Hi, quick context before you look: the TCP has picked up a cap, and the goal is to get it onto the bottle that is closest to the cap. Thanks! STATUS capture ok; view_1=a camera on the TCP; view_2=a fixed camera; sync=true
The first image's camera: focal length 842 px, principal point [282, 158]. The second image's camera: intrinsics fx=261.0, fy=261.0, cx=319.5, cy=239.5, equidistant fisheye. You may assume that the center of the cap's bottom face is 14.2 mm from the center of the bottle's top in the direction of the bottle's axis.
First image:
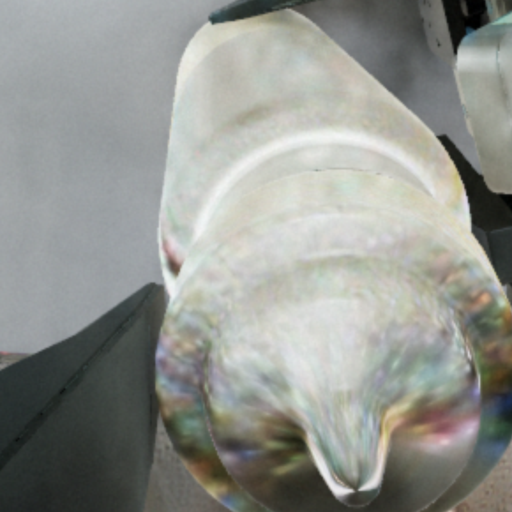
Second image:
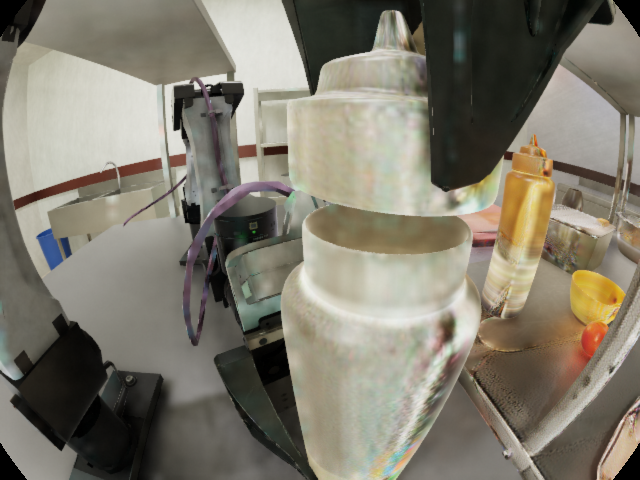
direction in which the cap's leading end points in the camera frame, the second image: [0.02, 0.87, 0.50]
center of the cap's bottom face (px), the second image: [393, 174]
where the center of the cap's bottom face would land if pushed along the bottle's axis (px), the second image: [391, 221]
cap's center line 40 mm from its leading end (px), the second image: [397, 34]
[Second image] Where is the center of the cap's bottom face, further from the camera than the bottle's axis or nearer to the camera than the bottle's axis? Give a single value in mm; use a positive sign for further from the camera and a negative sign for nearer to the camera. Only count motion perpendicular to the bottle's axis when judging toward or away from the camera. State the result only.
-2
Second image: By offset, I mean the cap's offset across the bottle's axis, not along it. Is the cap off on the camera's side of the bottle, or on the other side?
the camera's side
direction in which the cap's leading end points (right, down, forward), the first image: [0.03, -0.25, 0.97]
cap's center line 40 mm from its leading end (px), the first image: [343, 460]
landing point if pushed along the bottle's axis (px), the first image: [324, 293]
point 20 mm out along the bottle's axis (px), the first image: [354, 342]
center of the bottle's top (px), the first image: [335, 292]
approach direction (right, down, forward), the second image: [0.03, 0.93, 0.38]
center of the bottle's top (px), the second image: [388, 219]
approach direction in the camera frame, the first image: [-0.10, -0.28, 0.96]
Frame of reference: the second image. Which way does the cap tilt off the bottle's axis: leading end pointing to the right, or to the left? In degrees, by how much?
left, 3°
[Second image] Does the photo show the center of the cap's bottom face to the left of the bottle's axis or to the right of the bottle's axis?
right
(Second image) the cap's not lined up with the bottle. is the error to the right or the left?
to the right
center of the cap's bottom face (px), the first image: [335, 327]
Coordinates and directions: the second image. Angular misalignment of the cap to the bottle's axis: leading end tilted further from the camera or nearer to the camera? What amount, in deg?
further, 7°
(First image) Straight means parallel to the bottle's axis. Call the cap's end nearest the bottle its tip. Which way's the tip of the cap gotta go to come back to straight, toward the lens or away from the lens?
Toward
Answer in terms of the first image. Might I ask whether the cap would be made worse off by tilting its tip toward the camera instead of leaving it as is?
No
